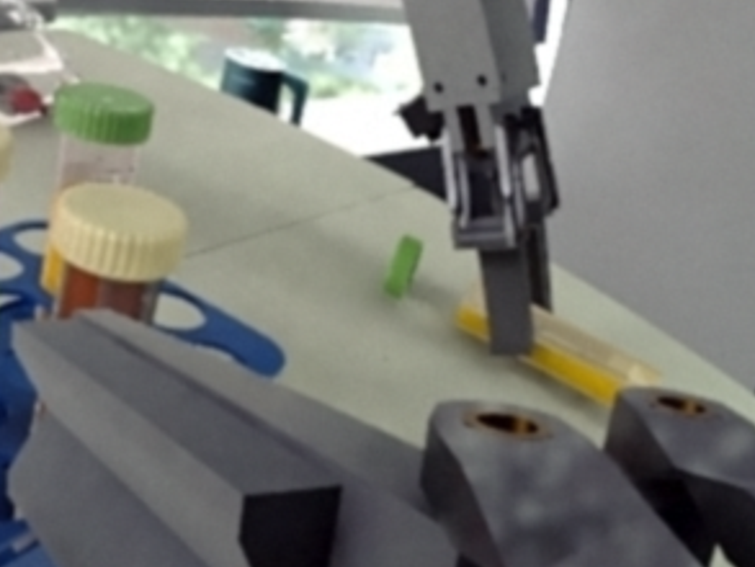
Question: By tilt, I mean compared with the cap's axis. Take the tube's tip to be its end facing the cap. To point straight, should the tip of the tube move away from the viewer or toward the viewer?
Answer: toward

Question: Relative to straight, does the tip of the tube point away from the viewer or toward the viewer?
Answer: away

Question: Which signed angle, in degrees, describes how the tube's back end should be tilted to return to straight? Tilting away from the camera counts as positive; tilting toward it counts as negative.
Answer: +12°
